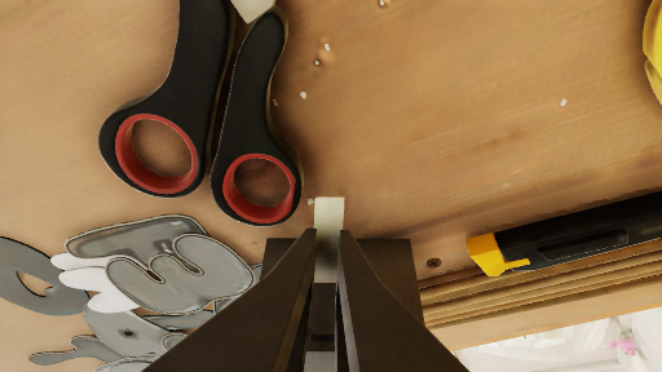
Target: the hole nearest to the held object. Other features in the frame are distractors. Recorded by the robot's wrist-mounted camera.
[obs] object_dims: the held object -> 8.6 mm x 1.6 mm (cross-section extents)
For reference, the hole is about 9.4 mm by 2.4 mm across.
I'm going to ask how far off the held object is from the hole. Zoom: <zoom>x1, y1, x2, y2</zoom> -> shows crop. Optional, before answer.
<zoom>260, 182, 450, 372</zoom>
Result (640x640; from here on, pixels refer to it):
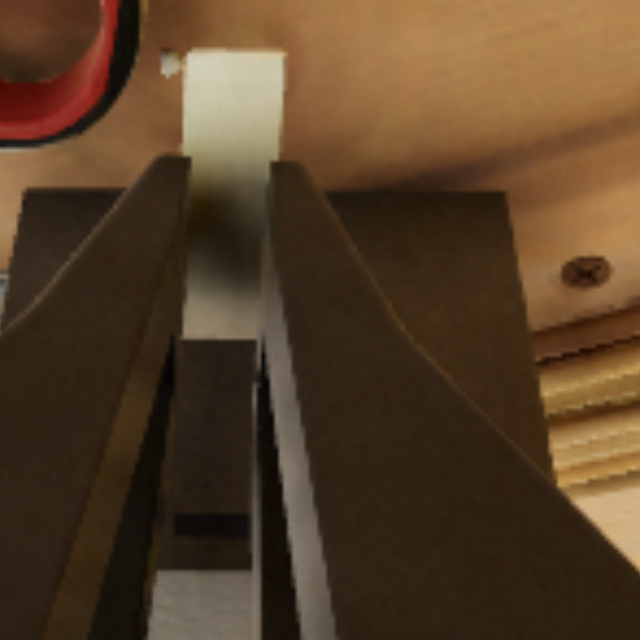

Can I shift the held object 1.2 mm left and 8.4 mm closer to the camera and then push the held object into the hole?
No. Swing the held object's rear end 4.6° left and 14.7° closer to the camera, pivoting on its leading end. Then make that move, and guide it straight in.
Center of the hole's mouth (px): (218, 525)
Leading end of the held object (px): (220, 335)
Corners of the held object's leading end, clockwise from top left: (175, 328), (266, 332), (266, 343), (174, 339)
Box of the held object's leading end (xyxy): [174, 328, 266, 343]
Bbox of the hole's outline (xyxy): [169, 513, 266, 538]
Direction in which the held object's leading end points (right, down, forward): [-0.04, 0.90, 0.43]
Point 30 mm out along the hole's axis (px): (206, 346)
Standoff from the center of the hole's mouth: 19.5 mm
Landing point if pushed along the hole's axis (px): (226, 447)
